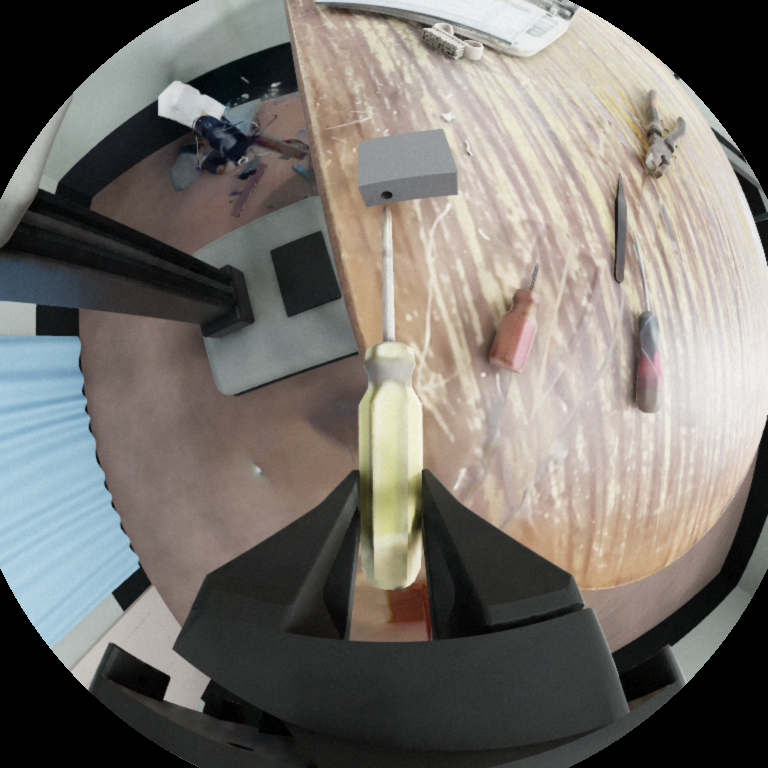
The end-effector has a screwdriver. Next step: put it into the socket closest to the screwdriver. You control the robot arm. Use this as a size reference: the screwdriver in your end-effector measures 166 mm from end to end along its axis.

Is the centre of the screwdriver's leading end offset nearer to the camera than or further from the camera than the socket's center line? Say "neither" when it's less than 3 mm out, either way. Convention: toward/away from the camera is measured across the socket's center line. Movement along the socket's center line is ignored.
neither
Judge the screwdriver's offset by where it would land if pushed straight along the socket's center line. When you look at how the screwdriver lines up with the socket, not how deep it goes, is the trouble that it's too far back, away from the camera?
Yes
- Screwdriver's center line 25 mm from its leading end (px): (386, 248)
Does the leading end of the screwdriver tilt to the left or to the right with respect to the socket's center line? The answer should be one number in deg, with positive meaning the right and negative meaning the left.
1.7
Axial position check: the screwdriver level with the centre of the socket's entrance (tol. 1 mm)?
No
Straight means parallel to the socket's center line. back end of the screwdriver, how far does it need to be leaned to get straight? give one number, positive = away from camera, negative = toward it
-4.0°
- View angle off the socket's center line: 42.1°
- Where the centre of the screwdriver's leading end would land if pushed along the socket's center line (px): (385, 197)
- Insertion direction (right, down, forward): [-0.04, -0.98, 0.19]
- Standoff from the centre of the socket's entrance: 6.6 mm
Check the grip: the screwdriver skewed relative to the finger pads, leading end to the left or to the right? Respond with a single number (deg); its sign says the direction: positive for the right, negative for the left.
0.2
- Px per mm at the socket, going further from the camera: 1.4
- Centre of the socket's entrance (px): (386, 195)
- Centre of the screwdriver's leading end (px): (385, 206)
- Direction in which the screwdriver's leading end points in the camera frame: [-0.01, -0.99, 0.12]
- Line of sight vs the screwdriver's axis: 48.3°
